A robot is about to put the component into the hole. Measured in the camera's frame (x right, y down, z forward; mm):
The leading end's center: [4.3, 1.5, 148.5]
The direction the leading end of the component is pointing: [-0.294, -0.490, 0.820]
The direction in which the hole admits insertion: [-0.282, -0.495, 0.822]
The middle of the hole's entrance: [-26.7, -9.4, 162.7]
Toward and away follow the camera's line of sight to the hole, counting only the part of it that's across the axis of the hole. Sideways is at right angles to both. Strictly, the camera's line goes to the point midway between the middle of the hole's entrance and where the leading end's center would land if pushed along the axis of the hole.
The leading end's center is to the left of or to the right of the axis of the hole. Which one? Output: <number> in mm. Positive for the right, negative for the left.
22.6
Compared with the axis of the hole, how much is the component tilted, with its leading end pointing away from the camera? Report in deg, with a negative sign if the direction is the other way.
0
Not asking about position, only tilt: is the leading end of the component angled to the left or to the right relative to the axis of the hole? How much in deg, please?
1° left
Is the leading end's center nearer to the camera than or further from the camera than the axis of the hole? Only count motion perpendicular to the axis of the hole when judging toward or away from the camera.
further
